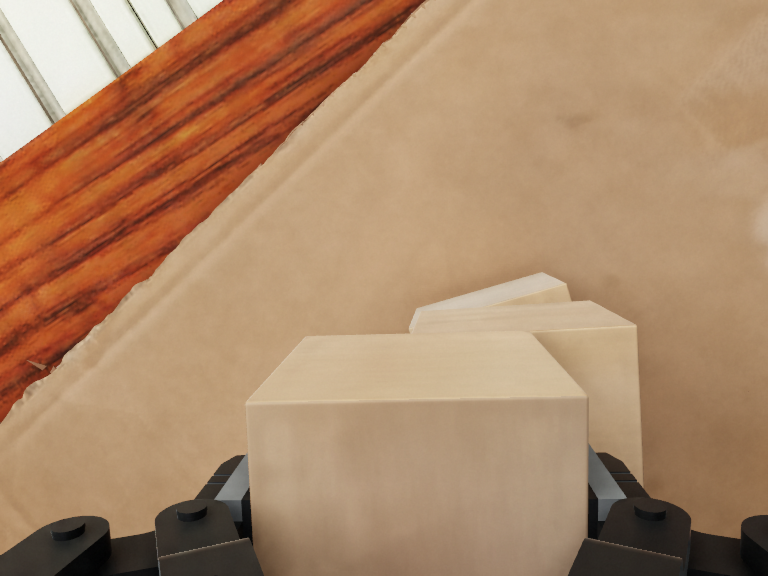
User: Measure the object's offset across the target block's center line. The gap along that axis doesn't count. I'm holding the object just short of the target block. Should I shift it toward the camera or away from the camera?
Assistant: I should shift it away from the camera.

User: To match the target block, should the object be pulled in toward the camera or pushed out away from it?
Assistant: Pushed out

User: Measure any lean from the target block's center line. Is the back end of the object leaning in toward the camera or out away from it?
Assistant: away

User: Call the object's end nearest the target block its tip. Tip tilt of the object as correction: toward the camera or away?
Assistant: As correction, the tip should be tilted 2° away from the camera.

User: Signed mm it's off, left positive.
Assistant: 29 mm

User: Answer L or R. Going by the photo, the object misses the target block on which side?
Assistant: L

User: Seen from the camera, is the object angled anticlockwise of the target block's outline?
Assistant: No

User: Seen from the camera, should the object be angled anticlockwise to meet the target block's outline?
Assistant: Yes

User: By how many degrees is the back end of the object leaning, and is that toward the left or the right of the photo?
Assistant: 3°, toward the right.
